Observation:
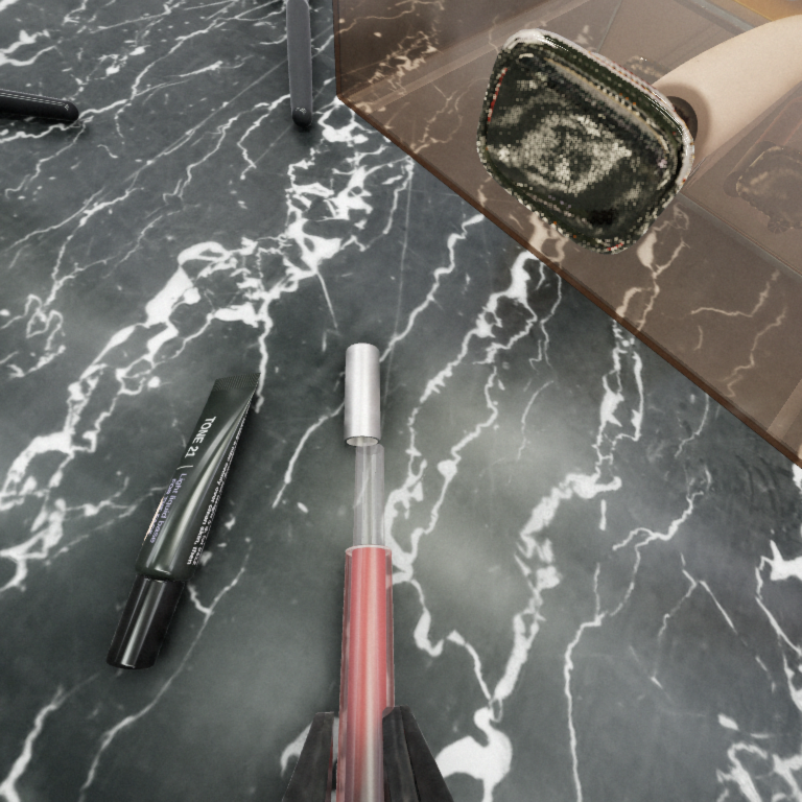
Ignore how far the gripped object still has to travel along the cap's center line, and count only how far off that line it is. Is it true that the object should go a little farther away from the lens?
Yes

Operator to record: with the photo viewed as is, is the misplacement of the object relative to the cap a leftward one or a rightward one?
Rightward

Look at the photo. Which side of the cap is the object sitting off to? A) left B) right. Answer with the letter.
B

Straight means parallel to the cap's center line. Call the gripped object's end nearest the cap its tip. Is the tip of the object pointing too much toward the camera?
No

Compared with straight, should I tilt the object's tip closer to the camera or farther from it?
Closer to the camera.
